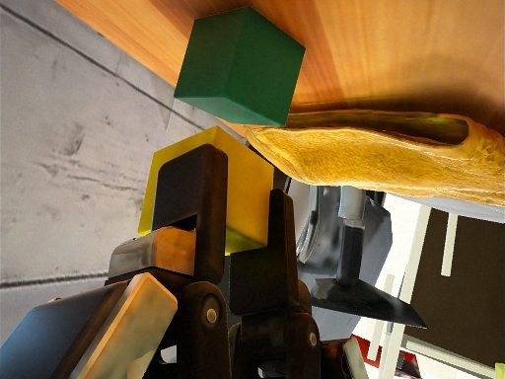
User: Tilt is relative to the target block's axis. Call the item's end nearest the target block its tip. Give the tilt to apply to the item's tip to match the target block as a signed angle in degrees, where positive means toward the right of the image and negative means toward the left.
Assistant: +7°
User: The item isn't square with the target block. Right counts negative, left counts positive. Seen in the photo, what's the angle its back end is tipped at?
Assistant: -7°
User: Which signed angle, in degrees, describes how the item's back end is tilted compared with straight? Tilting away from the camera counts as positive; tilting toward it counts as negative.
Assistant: -26°
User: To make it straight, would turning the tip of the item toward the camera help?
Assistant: Yes
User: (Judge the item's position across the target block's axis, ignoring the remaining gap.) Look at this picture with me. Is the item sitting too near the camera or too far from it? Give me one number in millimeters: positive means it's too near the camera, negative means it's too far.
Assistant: +4.5 mm
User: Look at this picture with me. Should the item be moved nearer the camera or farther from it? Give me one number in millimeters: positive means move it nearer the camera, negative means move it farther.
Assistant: -4.5 mm
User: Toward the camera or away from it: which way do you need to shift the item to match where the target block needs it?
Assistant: Away
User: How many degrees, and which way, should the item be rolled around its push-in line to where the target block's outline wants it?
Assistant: 3° counterclockwise.
